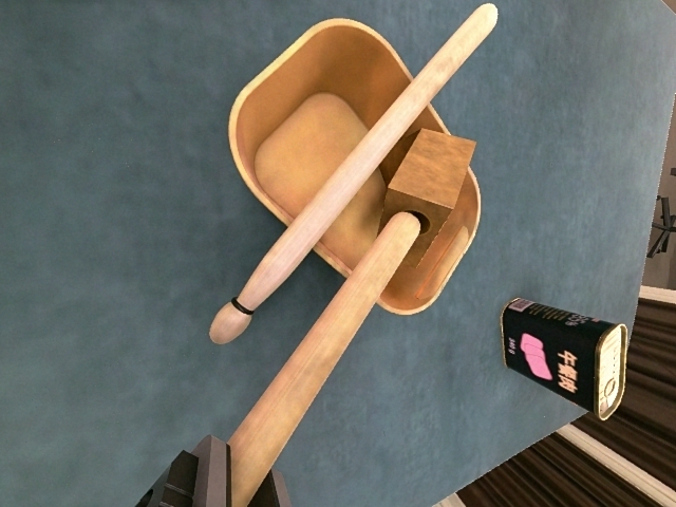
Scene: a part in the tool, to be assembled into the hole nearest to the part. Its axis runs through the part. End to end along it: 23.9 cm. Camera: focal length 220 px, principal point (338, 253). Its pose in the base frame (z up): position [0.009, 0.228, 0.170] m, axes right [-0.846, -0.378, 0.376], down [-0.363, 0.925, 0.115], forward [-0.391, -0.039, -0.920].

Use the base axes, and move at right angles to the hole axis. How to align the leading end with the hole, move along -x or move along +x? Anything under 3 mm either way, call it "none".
-x
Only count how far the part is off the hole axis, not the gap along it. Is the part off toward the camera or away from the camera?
toward the camera
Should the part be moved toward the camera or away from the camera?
away from the camera
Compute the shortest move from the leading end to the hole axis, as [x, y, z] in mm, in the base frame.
[-3.9, 1.6, -1.0]
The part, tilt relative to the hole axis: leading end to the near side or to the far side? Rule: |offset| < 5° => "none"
none
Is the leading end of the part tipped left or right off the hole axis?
Right
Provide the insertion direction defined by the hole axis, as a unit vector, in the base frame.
[-0.29, -0.90, -0.33]
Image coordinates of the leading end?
(408, 221)
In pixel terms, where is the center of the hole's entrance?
(412, 223)
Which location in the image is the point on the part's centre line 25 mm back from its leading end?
(384, 255)
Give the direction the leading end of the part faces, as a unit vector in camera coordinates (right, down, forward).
[0.57, -0.70, 0.42]
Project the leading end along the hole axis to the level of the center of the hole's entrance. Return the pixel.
(410, 217)
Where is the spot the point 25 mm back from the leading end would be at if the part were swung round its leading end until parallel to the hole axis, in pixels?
(390, 259)
